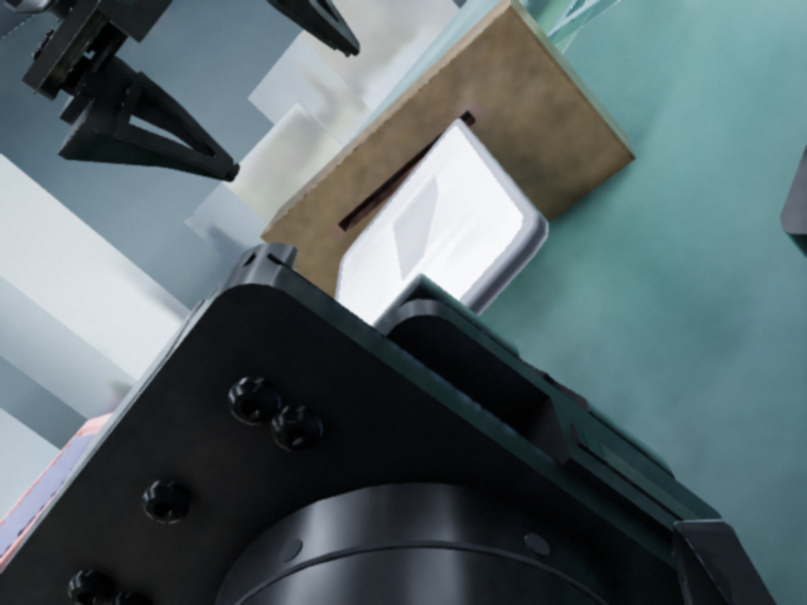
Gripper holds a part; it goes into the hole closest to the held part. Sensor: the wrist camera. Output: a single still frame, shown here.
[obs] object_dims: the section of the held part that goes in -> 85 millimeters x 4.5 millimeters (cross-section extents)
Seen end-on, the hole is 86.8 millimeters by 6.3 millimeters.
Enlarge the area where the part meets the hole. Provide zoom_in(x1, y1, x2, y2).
zoom_in(170, 0, 610, 440)
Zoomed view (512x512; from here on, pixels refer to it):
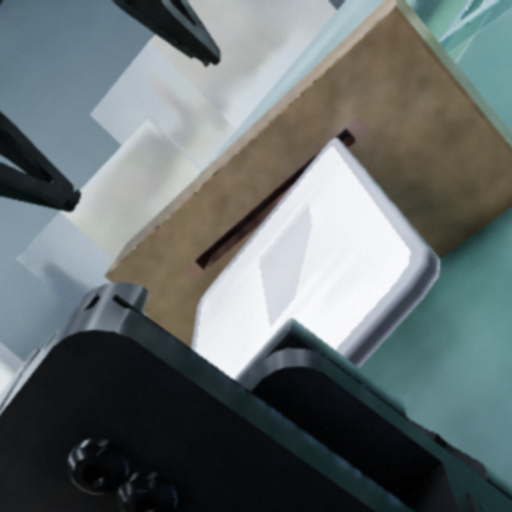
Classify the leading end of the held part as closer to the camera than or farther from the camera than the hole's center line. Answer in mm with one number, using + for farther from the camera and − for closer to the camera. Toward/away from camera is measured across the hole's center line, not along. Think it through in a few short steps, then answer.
Leading end at [268, 223], hole at [271, 204]
Gap along the axis ≈ 17.0 mm
Pushed straight in, it lands at [274, 207]
Its miss has a component of 2.6 px farther from the camera
Scale that way ≈ 2.28 px/mm
Offset = 2.6 / 2.28 = 1.1 mm
=> 1.1
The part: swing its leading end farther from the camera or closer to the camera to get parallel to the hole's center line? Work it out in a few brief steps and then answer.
Leading end at [268, 223]
50 mm back along its center line: [273, 258]
If it were straight, that would be at [248, 280]
The difference has a component of 27.5 px closer to the camera
At about 2.63 px/mm, that's 27.5 / 2.63 = 10.5 mm
Its back end leans asin(10.5 / 50) = 12° that way, so its leading end points farther from the camera
=> closer
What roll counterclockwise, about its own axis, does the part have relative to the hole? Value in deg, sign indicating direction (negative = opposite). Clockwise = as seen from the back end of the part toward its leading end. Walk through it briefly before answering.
Across its leading end, its midline runs from [209, 296] to [331, 147]
Matched to the hole, that would run from [200, 288] to [341, 155]
So it's rolled about 7° counterclockwise
=> 7
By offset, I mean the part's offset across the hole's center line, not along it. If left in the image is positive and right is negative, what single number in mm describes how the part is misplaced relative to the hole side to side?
-1.6 mm
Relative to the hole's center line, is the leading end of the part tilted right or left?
left
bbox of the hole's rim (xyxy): [194, 128, 356, 271]
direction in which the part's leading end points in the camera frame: [-0.03, -0.37, 0.93]
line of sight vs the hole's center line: 23°
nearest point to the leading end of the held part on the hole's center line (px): [265, 219]
